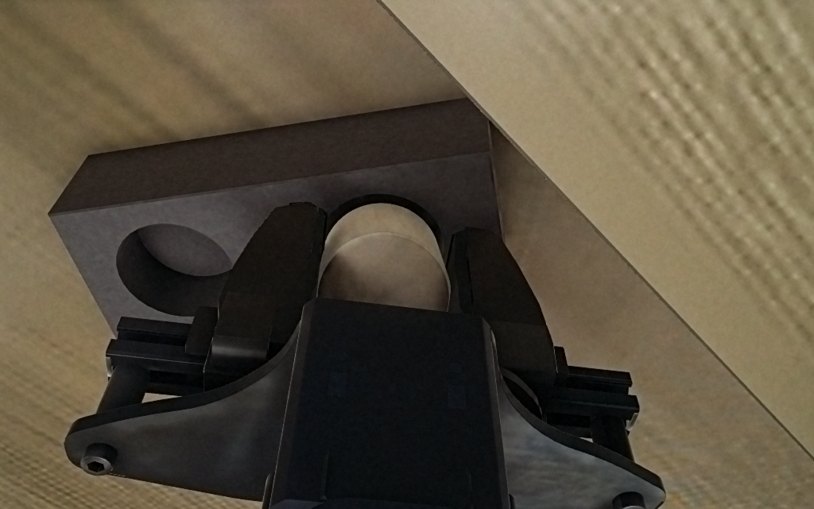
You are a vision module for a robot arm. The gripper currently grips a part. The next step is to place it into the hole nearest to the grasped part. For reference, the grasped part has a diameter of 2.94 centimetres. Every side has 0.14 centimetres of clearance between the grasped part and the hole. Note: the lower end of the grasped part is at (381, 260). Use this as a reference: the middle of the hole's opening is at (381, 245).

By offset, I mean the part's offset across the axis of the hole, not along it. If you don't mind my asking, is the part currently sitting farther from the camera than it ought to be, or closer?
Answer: closer
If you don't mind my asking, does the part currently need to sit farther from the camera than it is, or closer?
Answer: farther
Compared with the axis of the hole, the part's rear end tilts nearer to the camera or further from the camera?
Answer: Nearer
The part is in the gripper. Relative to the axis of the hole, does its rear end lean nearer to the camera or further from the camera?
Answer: Nearer
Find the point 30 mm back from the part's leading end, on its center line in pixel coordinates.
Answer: (383, 298)
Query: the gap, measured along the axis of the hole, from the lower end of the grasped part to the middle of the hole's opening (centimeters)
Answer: 0.8 cm
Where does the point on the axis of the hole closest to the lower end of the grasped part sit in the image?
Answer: (379, 265)
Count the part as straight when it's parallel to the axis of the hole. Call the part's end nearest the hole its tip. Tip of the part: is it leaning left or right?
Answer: Left.
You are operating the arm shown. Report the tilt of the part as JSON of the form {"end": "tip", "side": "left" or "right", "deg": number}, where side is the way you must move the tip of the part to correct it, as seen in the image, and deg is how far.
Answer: {"end": "tip", "side": "right", "deg": 3}
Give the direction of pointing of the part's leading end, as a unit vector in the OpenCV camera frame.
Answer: [-0.05, -0.27, 0.96]
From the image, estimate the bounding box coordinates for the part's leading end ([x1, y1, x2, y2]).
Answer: [322, 202, 439, 315]
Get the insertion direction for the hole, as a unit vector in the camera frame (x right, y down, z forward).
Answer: [0.04, -0.61, 0.79]
